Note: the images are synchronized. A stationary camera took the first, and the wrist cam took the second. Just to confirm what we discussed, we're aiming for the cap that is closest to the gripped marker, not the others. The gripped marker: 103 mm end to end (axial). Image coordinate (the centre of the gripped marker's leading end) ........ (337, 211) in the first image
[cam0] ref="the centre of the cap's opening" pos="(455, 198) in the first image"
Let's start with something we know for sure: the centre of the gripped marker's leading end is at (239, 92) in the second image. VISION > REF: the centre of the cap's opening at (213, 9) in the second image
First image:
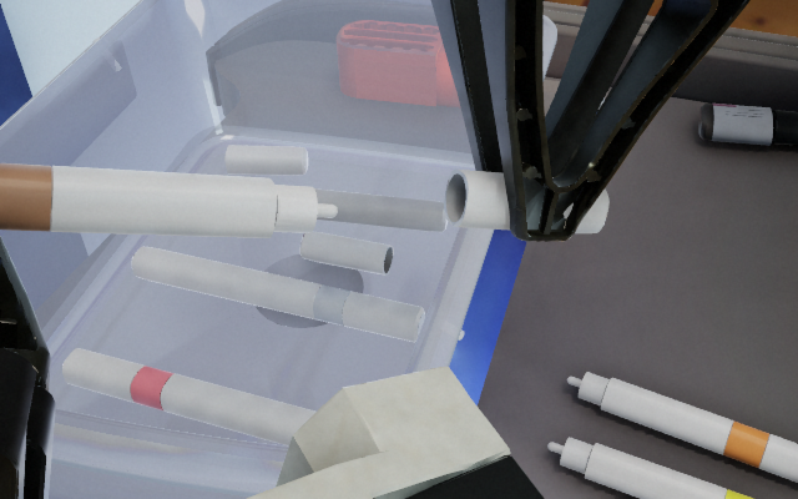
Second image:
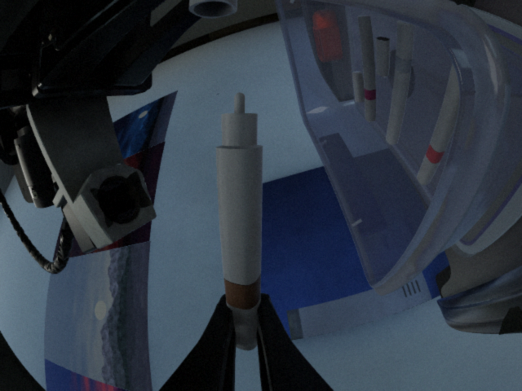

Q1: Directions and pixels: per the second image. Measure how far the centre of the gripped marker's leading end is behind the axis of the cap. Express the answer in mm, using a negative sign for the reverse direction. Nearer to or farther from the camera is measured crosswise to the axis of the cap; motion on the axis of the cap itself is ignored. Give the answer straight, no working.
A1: 1.4
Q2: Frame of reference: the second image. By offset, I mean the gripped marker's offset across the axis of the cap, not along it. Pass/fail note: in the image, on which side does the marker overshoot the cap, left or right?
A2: Right
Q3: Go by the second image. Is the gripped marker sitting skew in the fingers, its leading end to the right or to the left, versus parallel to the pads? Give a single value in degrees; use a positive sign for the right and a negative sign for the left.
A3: 0
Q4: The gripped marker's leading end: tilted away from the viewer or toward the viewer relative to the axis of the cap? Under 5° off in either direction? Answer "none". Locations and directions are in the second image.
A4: none
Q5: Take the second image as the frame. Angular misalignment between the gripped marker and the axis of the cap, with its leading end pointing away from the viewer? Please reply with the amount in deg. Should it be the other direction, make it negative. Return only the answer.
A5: 2
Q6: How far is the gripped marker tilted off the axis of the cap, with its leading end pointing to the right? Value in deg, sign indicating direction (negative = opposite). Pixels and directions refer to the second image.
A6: 1
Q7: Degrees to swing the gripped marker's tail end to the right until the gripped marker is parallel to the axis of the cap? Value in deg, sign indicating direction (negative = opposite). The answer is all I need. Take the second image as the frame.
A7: 1
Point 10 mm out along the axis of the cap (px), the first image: (414, 195)
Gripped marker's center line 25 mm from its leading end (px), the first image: (226, 206)
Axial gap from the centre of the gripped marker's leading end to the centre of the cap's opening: 25.7 mm
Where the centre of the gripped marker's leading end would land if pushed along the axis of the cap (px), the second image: (240, 11)
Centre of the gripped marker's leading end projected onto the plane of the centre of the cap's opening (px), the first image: (443, 217)
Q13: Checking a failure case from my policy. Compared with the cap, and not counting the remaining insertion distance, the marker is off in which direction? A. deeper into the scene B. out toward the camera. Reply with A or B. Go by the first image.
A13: A
